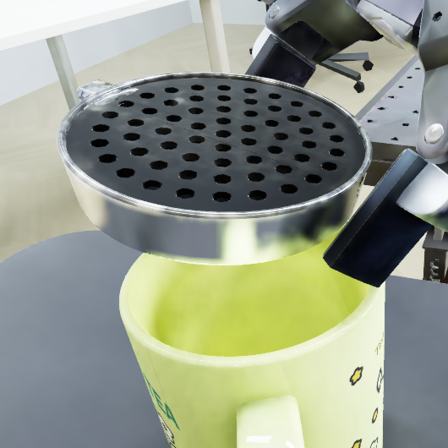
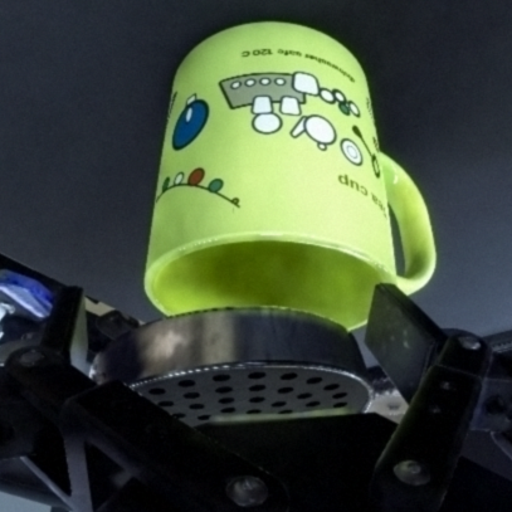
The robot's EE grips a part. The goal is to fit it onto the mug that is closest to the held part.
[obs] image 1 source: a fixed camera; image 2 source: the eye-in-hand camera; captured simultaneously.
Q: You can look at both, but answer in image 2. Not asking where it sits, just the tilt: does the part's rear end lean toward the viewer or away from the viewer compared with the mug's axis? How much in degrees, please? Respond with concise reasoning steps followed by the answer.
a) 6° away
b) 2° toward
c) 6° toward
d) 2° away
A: Leading end at [225, 370]
10 mm back along its center line: [228, 399]
If it were straight, that would be at [223, 400]
The difference has a component of 0.8 px toward the viewer
At about 0.75 px/mm, that's 0.8 / 0.75 = 1.1 mm
Its rear end leans asin(1.1 / 10) = 6° that way, so its leading end points away from the viewer
Answer: c
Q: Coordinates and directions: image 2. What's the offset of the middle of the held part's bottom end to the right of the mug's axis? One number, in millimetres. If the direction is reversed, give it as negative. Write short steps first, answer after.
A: Leading end at [225, 370], mug at [271, 300]
Gap along the axis ≈ 25.7 mm
Pushed straight on, it lands at [229, 297]
Its miss has a component of 41.9 px to the left
Scale that way ≈ 2.96 px/mm
Offset = 41.9 / 2.96 = 14.2 mm
Answer: -14.2
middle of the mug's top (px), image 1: [253, 268]
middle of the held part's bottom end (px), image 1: [223, 181]
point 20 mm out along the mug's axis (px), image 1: [244, 215]
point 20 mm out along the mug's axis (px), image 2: [270, 356]
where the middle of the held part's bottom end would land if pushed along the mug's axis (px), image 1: [235, 248]
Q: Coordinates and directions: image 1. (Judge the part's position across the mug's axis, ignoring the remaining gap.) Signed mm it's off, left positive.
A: 4.7 mm
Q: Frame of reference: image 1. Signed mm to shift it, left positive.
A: -4.7 mm
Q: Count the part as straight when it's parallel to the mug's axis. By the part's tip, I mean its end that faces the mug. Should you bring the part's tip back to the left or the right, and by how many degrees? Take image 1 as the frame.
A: The right, 9°
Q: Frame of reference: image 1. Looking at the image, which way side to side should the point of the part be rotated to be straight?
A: Right
